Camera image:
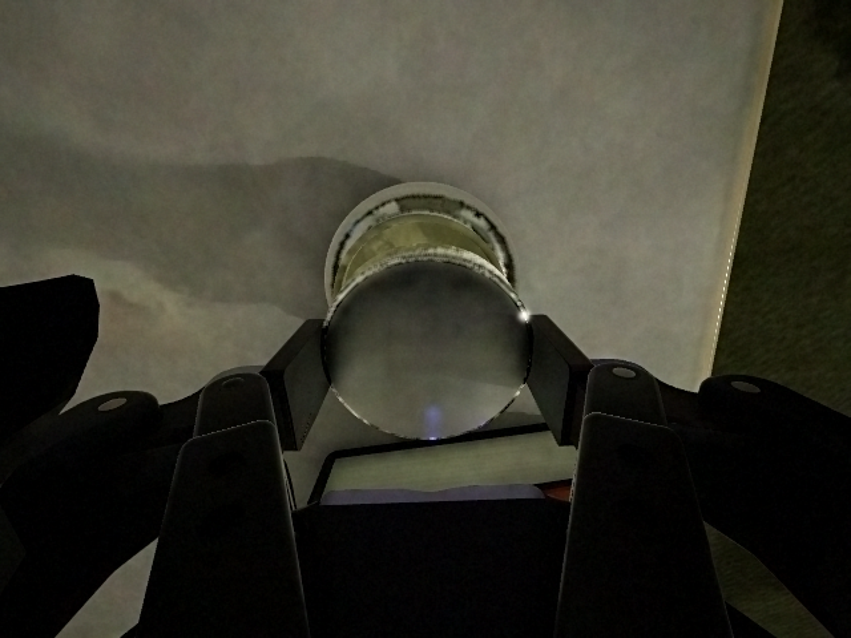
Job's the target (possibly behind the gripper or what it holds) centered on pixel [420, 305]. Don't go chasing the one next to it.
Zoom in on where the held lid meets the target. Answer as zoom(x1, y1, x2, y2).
zoom(240, 120, 600, 480)
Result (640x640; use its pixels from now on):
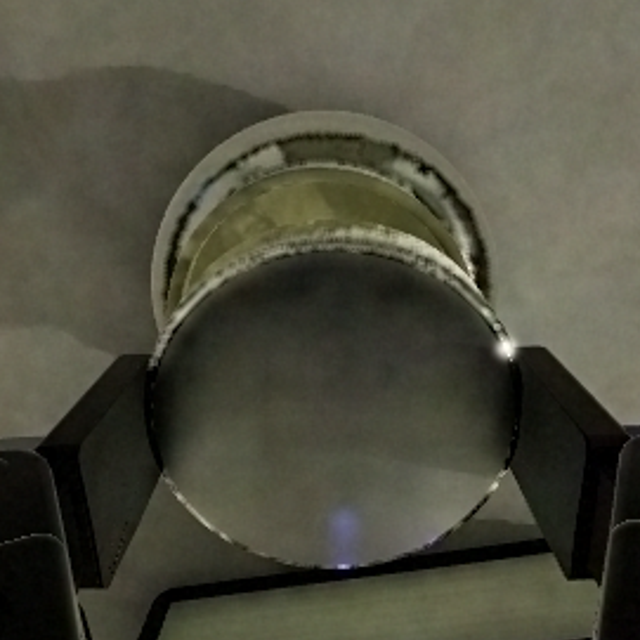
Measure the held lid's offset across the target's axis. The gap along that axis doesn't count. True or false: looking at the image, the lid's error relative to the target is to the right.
True
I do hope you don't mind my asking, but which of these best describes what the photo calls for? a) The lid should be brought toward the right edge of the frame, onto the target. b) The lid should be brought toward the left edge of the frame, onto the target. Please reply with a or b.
b
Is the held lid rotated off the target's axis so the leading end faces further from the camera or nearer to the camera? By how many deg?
nearer, 5 degrees
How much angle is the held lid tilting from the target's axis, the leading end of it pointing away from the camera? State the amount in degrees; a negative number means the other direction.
-5
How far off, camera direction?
7.9 mm too far from the camera.
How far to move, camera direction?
7.9 mm toward the camera.
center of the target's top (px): (320, 330)
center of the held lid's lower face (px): (333, 389)
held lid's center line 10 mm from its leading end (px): (333, 417)
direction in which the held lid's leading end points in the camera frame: [0.00, -0.42, 0.91]
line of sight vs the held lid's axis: 28 degrees
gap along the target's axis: 10.7 mm
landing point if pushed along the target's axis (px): (334, 368)
